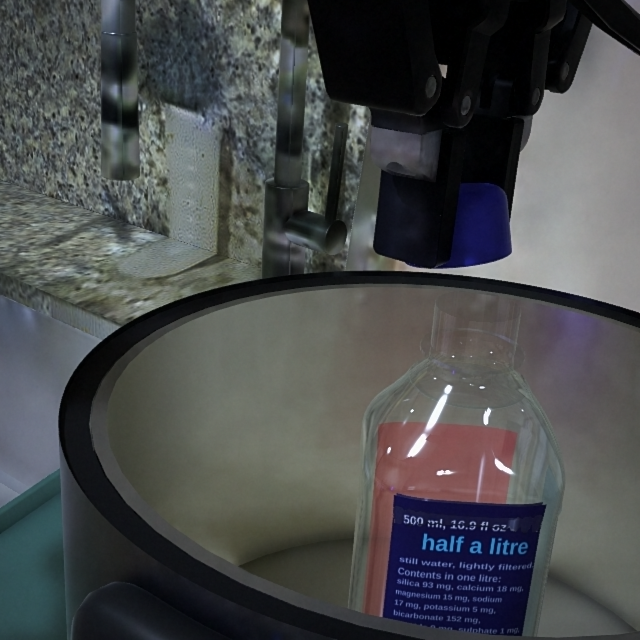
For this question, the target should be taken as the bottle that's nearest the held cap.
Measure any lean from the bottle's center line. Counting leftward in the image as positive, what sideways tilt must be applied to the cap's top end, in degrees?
-12°
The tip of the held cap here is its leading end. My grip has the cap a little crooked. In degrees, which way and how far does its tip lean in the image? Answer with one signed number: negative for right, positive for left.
-12°
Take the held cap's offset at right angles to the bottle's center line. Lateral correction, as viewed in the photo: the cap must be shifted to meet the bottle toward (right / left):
Right
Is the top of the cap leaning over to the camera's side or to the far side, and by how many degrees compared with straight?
To the far side, 7 degrees.
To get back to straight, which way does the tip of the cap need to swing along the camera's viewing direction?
Away from the camera
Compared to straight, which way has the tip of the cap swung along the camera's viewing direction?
Toward the camera
